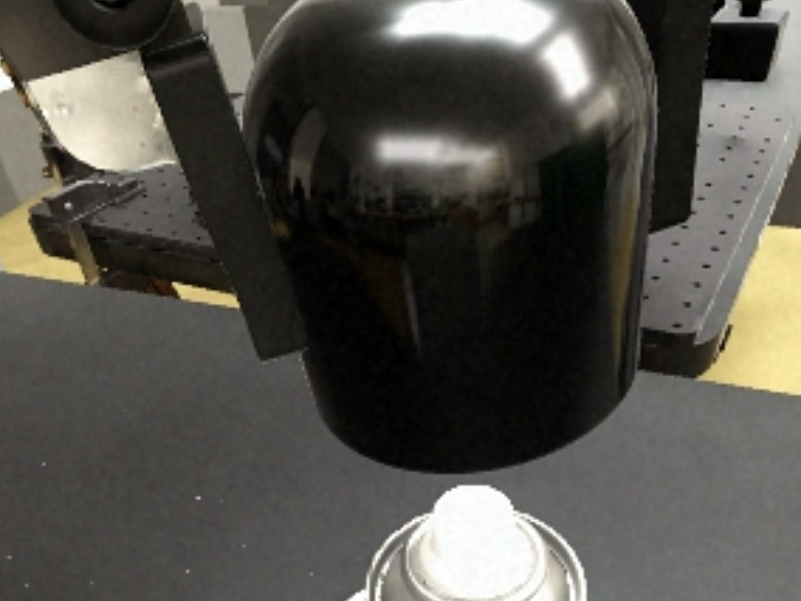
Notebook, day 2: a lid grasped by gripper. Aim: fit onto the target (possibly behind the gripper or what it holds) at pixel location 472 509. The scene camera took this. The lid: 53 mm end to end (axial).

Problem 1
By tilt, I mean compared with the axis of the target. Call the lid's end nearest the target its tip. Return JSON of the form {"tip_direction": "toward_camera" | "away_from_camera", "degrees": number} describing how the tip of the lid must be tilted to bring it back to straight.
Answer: {"tip_direction": "toward_camera", "degrees": 4}
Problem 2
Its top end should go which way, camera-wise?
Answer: Away from the camera.
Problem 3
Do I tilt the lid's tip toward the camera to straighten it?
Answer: Yes.
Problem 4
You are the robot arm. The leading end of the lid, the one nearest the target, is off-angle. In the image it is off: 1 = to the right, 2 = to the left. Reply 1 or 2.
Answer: 1
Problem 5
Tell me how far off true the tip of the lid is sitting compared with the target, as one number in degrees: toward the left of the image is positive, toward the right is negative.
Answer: -5°
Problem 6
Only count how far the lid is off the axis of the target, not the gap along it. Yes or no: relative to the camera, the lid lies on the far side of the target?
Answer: No
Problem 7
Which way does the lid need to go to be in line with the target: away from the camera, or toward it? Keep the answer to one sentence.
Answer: It needs to go away from the camera.
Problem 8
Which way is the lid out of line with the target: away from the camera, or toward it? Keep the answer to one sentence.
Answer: It is out of line toward the camera.
